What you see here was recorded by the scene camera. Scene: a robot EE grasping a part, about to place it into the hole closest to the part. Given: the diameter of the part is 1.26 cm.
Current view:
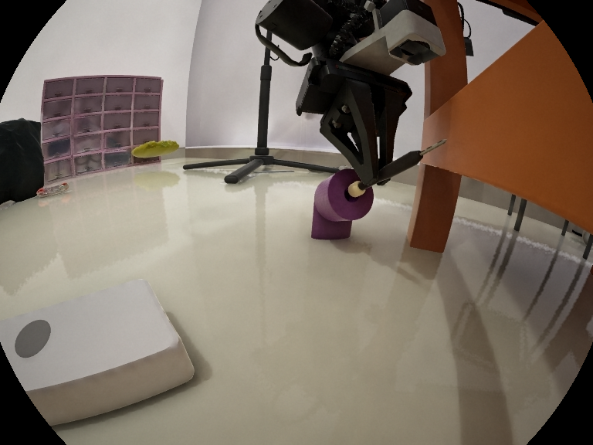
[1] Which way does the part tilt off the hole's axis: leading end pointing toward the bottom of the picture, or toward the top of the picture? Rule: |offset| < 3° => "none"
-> Down
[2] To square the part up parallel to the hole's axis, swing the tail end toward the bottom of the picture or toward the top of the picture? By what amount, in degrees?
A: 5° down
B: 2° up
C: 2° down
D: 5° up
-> A
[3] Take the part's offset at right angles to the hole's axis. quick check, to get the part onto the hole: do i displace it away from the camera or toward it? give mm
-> toward the camera, 2.3 mm
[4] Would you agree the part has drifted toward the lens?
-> No
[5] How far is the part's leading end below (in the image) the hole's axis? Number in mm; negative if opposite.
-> -2.2
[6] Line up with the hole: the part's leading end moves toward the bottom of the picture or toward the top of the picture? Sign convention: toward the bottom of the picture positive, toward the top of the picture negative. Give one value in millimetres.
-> +2.2
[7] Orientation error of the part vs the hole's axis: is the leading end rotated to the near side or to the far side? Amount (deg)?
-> Near side, 4°
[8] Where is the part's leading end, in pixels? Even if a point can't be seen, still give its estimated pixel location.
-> x=353, y=190
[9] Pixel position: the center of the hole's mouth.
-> x=351, y=193
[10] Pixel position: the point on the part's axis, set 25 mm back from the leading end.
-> x=367, y=183
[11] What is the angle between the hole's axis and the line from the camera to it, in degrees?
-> 28°
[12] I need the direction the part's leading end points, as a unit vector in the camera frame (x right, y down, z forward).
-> [-0.24, 0.13, 0.96]
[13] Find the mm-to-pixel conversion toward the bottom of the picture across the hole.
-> 1.1
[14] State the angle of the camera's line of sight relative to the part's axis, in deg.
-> 32°
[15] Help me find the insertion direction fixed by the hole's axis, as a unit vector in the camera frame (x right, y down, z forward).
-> [-0.21, 0.02, 0.98]
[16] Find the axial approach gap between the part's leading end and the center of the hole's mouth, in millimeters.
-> 0.5 mm
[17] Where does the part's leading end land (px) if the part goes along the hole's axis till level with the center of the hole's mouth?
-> x=353, y=191
